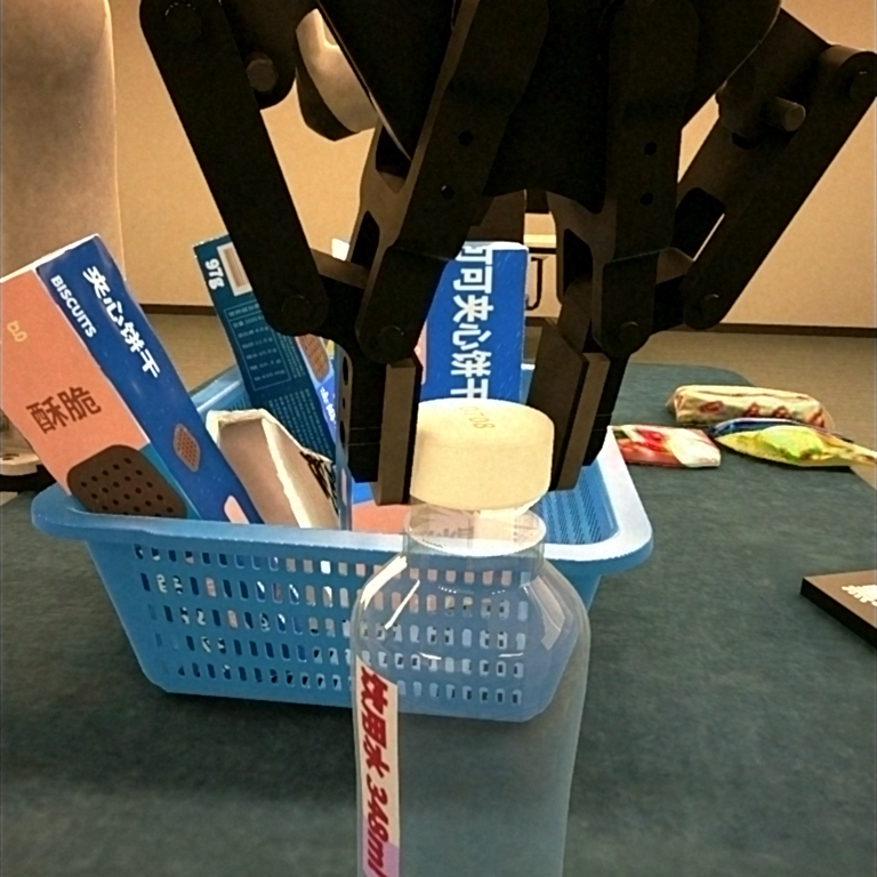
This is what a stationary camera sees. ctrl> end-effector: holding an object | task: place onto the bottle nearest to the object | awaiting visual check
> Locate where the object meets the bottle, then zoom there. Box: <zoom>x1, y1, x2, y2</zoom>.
<zoom>360, 360, 590, 590</zoom>
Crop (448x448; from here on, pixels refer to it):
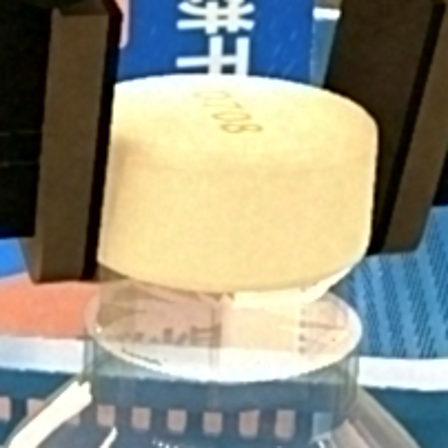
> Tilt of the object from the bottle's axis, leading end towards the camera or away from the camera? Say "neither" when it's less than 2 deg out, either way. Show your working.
If it were straight, the object would be seen about 69° from end-on
It's seen about 69° from end-on
Its upper end leans 69 - 69 = 0°
So: neither
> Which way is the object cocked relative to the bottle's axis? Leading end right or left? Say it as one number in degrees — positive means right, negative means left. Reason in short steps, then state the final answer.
Leading end at (220, 240)
10 mm back along its center line: (224, 162)
If it were straight, that would be at (223, 162)
The difference has a component of 0.6 px right
At about 8.3 px/mm, that's 0.6 / 8.3 = 0.1 mm
Its upper end leans asin(0.1 / 10) = 1° that way, so its leading end points left
So: -1
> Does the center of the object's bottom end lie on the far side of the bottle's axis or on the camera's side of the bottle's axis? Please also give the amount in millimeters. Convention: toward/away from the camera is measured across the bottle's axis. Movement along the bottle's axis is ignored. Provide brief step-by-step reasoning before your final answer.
Leading end at (220, 240), bottle at (225, 259)
Gap along the axis ≈ 1.6 mm
Pushed straight on, it lands at (219, 252)
Its miss has a component of 6.8 px away from the camera
Scale that way ≈ 2.97 px/mm
Offset = 6.8 / 2.97 = 2.3 mm
So: 2.3 mm to the far side
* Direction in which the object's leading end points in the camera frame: [-0.03, 0.95, 0.31]
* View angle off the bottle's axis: 69 deg
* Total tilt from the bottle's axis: 0 deg
